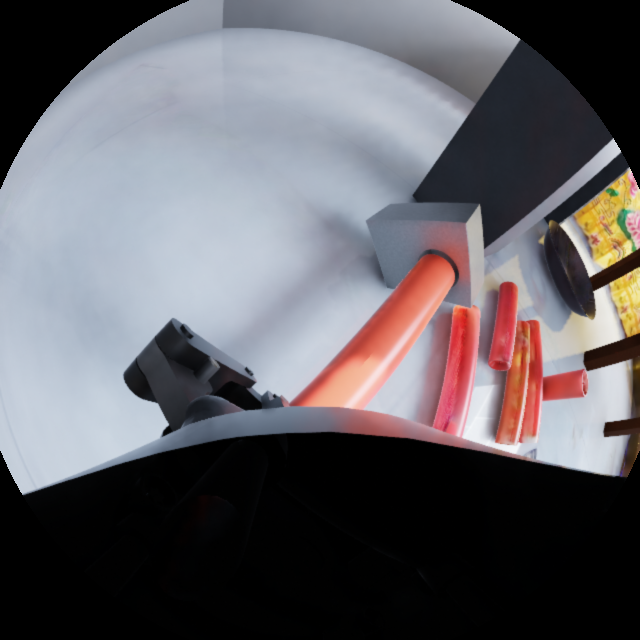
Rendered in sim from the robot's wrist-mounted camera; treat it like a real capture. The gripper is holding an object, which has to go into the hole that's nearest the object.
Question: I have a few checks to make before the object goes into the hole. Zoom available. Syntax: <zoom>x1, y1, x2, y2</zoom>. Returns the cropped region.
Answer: <zoom>310, 240, 490, 420</zoom>
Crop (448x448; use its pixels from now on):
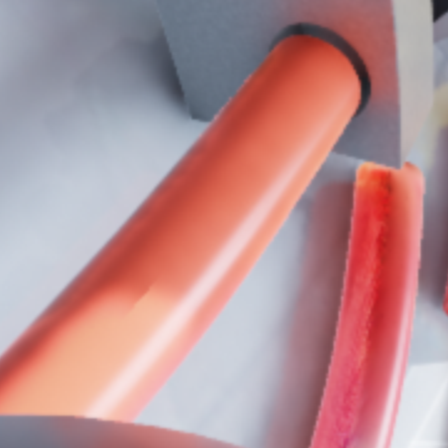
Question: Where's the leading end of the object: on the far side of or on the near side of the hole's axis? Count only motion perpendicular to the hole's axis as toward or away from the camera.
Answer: Far side
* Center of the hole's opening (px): (318, 74)
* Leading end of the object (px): (315, 78)
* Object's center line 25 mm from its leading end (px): (286, 116)
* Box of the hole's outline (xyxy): [267, 23, 370, 121]
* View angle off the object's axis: 43°
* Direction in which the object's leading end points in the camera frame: [0.68, -0.65, 0.33]
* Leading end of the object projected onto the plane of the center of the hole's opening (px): (315, 77)
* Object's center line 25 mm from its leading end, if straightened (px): (286, 115)
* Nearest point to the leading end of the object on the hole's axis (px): (317, 75)
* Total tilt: 1°
